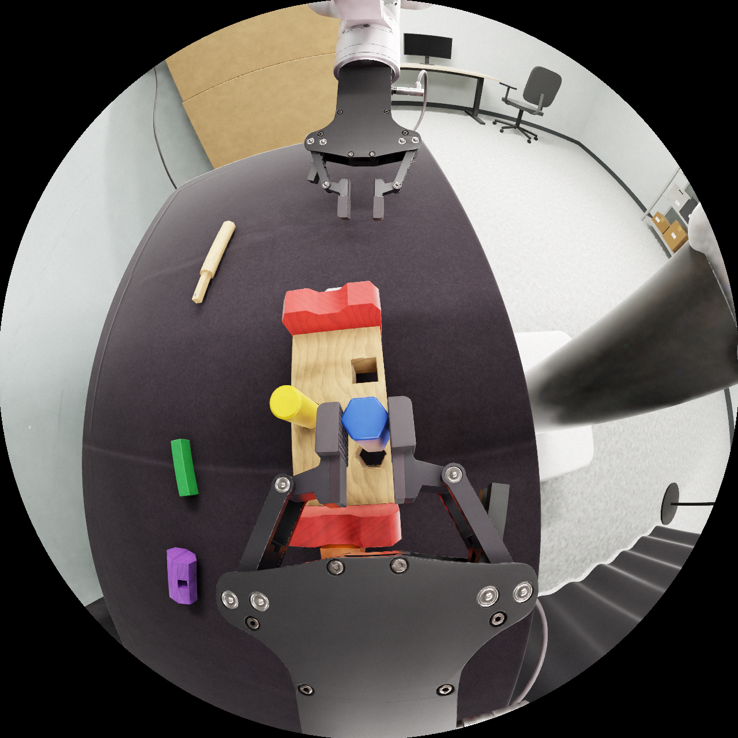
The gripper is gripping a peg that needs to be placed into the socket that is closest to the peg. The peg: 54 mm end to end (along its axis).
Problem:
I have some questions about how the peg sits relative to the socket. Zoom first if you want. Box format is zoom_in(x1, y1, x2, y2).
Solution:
zoom_in(310, 410, 410, 510)
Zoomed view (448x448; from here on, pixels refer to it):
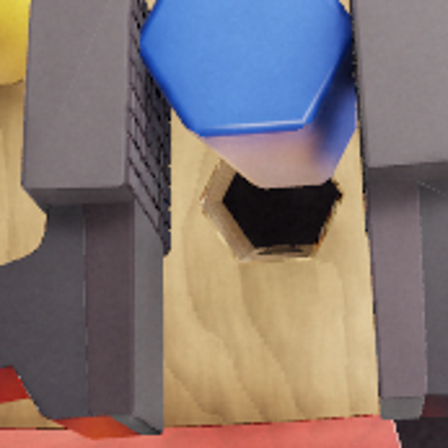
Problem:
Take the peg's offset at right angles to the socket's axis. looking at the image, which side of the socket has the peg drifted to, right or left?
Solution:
right
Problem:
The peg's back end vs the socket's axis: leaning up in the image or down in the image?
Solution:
Up
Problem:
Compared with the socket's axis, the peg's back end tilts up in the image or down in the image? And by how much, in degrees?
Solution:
4 deg up
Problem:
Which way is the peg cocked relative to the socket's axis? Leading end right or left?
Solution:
Right
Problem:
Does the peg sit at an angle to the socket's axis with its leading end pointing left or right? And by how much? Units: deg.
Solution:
2 deg right
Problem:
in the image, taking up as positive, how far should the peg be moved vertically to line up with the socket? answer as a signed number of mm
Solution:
-9 mm
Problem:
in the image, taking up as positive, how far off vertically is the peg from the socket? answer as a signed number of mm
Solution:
+9 mm
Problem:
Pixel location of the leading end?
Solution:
[288, 125]
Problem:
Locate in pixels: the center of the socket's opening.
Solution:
[272, 199]
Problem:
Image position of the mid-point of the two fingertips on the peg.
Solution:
[250, 18]
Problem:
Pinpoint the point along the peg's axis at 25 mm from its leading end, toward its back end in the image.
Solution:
[272, 94]
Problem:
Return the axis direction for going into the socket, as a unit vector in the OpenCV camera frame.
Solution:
[0.05, 0.32, 0.95]
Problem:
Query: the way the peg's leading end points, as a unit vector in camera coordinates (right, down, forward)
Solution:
[0.08, 0.39, 0.92]
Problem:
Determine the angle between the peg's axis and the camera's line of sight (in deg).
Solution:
8
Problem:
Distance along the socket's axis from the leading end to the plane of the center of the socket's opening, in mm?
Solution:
Can't tell exactly when looking along the axis: about 0 to 9 mm. A look from the side would help.
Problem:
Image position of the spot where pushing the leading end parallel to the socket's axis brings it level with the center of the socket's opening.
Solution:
[290, 128]
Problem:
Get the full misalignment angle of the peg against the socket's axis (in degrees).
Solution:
5
